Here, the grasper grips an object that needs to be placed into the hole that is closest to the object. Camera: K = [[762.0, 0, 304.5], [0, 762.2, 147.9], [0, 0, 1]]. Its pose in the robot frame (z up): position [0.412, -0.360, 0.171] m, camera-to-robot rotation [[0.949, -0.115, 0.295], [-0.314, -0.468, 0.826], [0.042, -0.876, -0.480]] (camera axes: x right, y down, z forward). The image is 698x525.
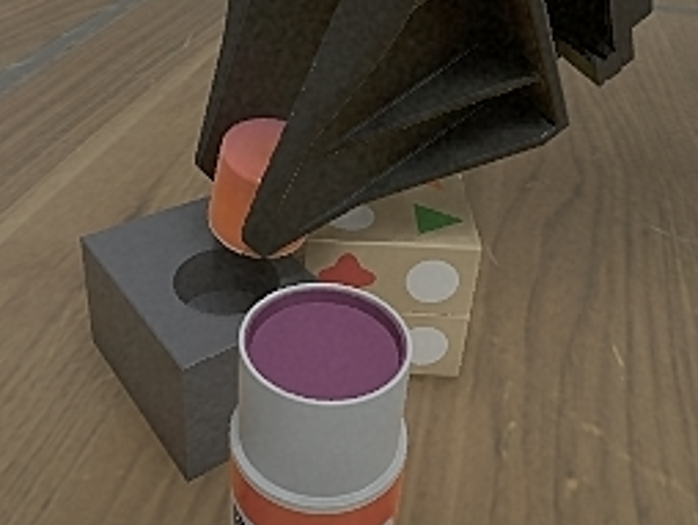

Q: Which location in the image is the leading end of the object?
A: [258, 220]
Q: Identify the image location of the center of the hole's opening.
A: [226, 279]
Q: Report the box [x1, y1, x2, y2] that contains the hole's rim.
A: [172, 247, 279, 315]
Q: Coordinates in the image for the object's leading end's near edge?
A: [257, 258]
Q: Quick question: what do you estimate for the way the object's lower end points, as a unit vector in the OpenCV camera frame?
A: [-0.21, 0.76, 0.61]
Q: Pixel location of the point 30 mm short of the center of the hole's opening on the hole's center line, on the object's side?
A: [225, 184]
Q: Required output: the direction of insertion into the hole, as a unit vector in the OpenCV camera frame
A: [-0.04, 0.88, 0.48]
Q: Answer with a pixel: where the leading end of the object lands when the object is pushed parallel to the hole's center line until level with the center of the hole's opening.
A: [257, 263]
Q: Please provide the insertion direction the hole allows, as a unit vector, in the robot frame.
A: [0.00, 0.00, -1.00]
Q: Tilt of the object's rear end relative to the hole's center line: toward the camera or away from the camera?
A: toward
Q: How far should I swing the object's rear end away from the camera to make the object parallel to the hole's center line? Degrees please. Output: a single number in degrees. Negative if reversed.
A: 11
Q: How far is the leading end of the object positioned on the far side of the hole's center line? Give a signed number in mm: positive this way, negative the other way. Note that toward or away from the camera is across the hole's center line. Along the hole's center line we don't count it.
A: 7
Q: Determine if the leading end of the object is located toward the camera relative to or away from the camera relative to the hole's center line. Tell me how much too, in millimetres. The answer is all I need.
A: away, 7 mm
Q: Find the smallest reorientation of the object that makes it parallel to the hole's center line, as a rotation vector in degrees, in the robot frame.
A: [-13, -6, 0]
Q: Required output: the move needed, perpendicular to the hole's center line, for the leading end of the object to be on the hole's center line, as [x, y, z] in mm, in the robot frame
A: [-9.9, -4.7, 0.0]
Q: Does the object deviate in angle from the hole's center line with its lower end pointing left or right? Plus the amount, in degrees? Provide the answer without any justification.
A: left, 9°
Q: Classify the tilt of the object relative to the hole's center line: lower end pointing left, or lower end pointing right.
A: left
